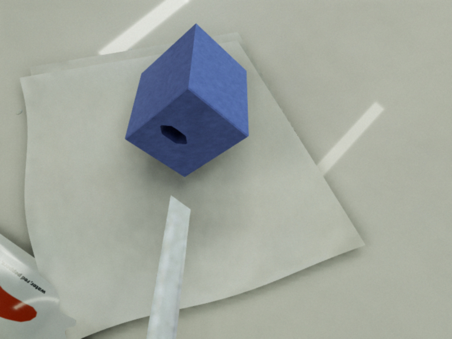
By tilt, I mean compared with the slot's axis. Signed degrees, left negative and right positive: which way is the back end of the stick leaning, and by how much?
-2°
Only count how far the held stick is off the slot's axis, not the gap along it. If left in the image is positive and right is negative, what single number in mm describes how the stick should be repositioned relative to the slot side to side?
+5.1 mm
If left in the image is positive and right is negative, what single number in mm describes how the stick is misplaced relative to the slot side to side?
-5.1 mm
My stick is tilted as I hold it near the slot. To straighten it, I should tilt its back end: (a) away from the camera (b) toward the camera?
a
